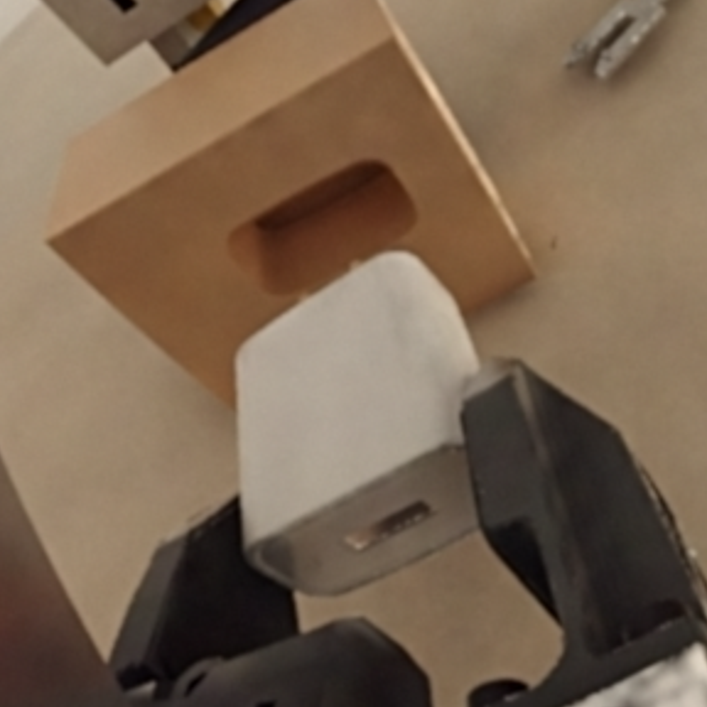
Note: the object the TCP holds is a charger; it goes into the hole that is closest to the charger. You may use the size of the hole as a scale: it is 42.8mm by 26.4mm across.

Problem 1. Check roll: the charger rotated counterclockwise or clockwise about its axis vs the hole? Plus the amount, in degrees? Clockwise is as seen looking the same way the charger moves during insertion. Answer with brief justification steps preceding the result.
Across its leading end, its midline runs from x=307, y=302 to x=363, y=265
Matched to the hole, that would run from x=305, y=300 to x=365, y=267
So it's rolled about 5° counterclockwise
Answer: Counterclockwise, 5°
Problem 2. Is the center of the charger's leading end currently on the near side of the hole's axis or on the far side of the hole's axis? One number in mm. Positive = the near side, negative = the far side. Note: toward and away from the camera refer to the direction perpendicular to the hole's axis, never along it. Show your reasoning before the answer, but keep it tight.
Leading end at x=335, y=284, hole at x=322, y=231
Gap along the axis ≈ 23.0 mm
Pushed straight in, it lands at x=320, y=214
Its miss has a component of 17.4 px to the near side
Scale that way ≈ 3.39 px/mm
Offset = 17.4 / 3.39 = 5.1 mm
Answer: 5.1
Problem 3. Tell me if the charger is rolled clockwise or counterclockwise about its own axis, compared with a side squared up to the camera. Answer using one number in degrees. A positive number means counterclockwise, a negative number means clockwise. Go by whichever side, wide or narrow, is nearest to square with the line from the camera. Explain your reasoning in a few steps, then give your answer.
Across its leading end, its midline runs from x=307, y=302 to x=363, y=265
Square to the camera, that would run from x=300, y=290 to x=369, y=277
So it's rolled about 27° counterclockwise
Answer: 27
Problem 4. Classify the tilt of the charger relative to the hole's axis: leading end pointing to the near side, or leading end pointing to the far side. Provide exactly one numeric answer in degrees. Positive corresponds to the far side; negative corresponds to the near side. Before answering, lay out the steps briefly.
If it were straight, the charger would be seen about 44° from end-on
It's seen about 38° from end-on
Its back end leans 44 - 38 = 6° to the near side, so its leading end points to the far side
Answer: 6
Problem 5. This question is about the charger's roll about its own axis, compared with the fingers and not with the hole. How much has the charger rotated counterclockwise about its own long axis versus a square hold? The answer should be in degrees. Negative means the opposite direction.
4
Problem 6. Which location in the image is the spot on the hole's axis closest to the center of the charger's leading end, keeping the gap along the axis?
x=337, y=301
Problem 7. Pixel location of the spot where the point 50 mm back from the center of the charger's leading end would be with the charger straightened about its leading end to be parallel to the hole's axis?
x=381, y=494
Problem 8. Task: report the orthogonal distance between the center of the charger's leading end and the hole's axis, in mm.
5.1 mm
